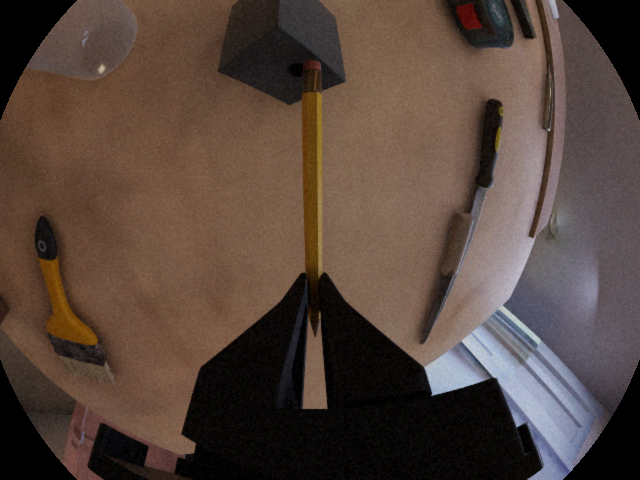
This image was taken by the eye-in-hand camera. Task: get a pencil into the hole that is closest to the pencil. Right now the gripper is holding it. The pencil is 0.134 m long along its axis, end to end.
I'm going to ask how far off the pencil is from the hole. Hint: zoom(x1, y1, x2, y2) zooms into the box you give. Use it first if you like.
zoom(230, 0, 380, 150)
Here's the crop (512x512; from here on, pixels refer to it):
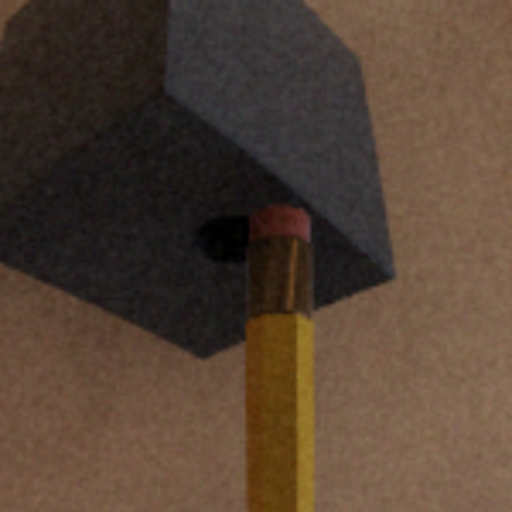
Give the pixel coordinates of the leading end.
[279, 215]
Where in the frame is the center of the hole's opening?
[235, 239]
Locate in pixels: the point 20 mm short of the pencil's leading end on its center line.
[279, 369]
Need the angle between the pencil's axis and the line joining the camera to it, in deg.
68 degrees
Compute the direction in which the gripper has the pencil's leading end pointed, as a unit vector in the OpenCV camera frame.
[-0.01, -0.93, -0.37]
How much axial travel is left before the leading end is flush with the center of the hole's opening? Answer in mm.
4.2 mm
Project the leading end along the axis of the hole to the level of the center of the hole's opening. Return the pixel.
[277, 191]
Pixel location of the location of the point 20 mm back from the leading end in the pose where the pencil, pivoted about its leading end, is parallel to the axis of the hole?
[288, 347]
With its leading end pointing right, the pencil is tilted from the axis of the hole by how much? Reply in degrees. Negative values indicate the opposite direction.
3
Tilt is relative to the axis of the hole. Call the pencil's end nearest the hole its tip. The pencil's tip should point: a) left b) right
a
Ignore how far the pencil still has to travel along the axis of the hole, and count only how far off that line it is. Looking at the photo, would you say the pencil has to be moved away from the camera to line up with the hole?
Yes
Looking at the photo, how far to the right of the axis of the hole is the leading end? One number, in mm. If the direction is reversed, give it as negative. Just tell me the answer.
5.6
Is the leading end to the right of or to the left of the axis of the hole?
right
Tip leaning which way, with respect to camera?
Toward the camera.
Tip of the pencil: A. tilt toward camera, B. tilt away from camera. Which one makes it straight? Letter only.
B
